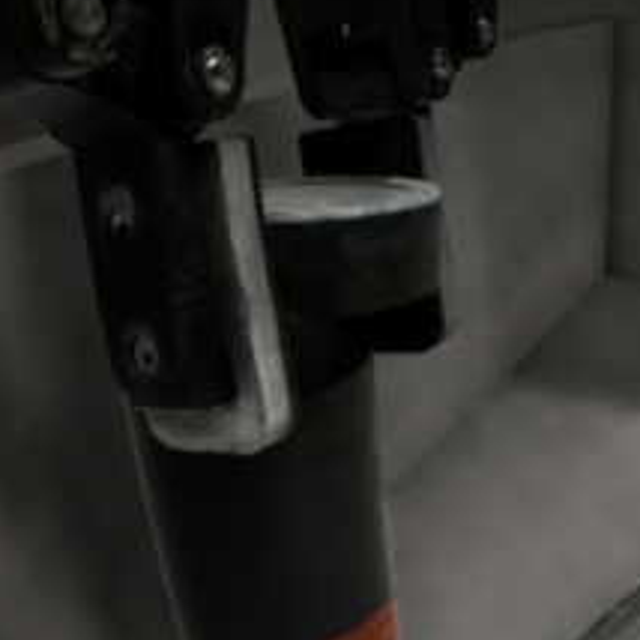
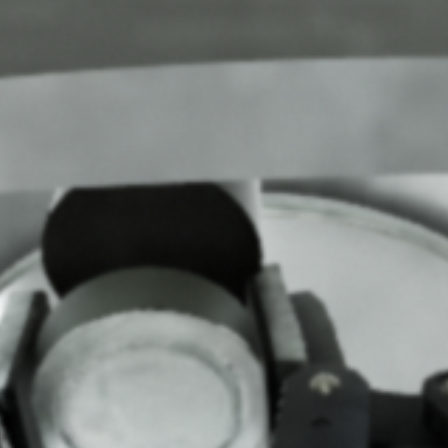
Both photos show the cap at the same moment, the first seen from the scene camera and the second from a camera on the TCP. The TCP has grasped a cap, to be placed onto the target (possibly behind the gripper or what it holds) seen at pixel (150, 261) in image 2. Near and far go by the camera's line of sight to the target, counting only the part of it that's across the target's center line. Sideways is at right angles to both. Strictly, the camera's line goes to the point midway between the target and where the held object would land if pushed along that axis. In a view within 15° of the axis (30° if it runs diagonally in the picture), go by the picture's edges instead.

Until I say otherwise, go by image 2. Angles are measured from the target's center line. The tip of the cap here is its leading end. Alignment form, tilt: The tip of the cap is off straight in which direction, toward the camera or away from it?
The tip is off straight by 6° away from the camera.
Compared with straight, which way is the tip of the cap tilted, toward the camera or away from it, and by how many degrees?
Away from the camera, 6°
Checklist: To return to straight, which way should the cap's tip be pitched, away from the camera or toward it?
The tip should be pitched 6° toward the camera.
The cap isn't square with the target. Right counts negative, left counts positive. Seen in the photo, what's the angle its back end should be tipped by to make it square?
6°
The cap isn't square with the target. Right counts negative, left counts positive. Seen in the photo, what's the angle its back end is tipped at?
-6°
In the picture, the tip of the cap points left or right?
left
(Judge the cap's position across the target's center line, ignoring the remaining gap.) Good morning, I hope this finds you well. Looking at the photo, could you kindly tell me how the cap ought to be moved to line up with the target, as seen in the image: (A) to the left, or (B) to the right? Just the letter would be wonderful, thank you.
A
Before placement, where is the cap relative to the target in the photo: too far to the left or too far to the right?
It's too far to the right.
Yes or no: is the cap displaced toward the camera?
No
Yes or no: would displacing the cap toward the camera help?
Yes
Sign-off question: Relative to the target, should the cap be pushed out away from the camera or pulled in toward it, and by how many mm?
In toward the camera, 12.9 mm
